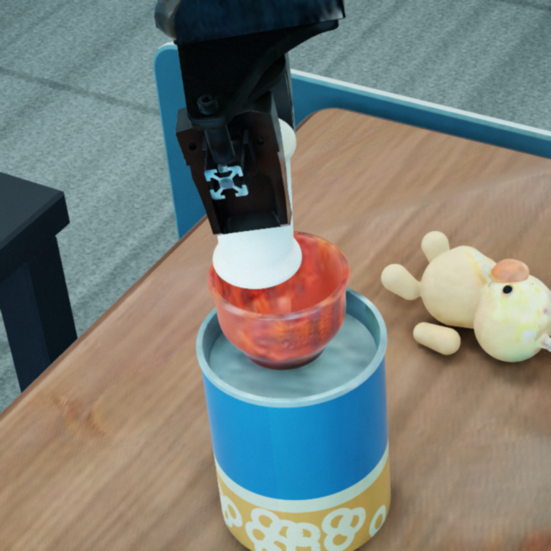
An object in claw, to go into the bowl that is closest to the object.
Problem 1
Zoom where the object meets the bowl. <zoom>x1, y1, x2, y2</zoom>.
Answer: <zoom>120, 130, 380, 390</zoom>
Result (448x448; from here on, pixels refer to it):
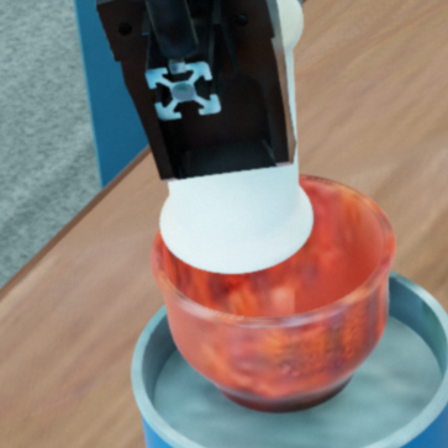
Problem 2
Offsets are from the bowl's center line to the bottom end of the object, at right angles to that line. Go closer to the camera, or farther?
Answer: Closer.
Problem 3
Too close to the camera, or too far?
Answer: Too far.
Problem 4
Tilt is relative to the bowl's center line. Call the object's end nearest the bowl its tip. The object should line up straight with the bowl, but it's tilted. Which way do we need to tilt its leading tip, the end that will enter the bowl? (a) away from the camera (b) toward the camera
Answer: b
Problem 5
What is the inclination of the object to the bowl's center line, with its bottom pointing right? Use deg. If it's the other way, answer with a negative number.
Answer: -1
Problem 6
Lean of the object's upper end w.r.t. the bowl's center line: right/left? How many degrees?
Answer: 1 deg right
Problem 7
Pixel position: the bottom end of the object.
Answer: (236, 222)
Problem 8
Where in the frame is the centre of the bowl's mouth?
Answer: (272, 244)
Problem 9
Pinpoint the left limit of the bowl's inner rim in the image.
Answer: (161, 255)
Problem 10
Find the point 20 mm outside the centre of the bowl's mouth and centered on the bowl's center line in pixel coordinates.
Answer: (264, 160)
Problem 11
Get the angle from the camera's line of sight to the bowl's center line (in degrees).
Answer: 52
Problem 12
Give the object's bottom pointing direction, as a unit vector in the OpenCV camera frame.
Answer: [0.05, 0.74, 0.67]
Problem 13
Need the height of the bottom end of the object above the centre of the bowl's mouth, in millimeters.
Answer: 3.0
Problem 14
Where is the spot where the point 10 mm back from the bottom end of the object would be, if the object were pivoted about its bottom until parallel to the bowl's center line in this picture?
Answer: (232, 181)
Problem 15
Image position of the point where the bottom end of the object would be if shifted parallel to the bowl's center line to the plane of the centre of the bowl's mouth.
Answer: (238, 235)
